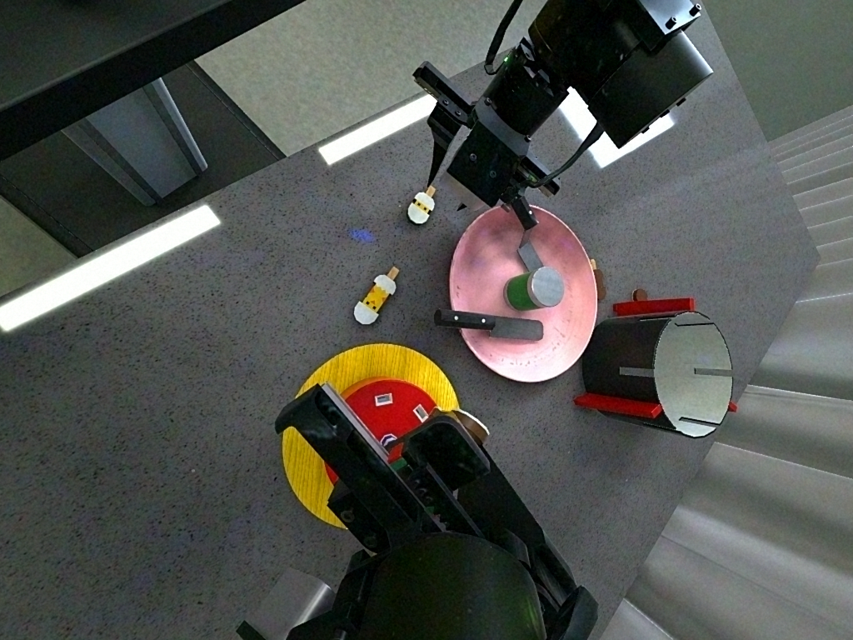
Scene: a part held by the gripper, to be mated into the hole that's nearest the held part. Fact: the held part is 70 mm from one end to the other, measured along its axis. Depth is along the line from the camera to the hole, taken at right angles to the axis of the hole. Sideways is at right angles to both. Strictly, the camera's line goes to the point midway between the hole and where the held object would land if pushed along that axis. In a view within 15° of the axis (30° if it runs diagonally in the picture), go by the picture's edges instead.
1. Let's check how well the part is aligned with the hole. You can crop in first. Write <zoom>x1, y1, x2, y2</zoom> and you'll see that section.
<zoom>370, 350, 470, 450</zoom>
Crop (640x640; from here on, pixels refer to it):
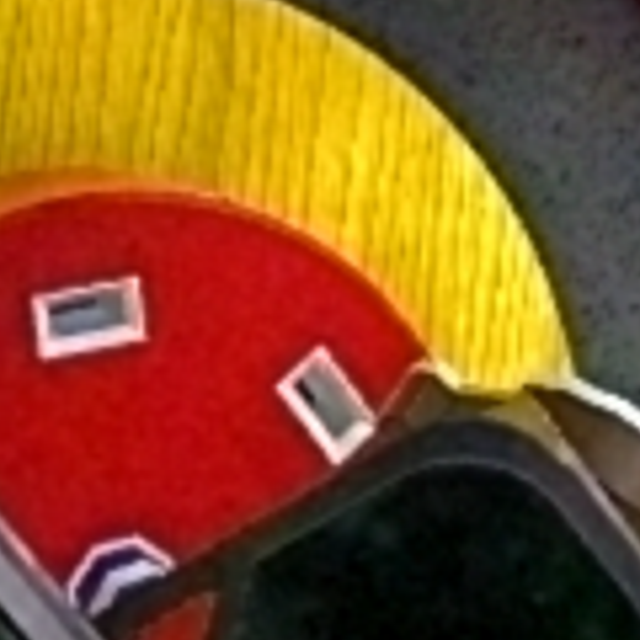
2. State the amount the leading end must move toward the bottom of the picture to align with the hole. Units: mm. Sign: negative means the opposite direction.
0.2
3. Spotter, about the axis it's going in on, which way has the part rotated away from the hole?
Counterclockwise
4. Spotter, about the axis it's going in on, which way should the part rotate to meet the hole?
Clockwise
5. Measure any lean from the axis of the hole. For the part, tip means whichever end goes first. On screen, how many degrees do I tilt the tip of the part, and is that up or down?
7°, up
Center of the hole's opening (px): (328, 406)
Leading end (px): (394, 441)
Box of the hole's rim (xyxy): [287, 358, 369, 454]
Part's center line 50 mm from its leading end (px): (593, 484)
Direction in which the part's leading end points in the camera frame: [-0.39, 0.19, 0.90]
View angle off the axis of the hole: 23°
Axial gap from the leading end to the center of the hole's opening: 24.8 mm
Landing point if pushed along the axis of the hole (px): (325, 402)
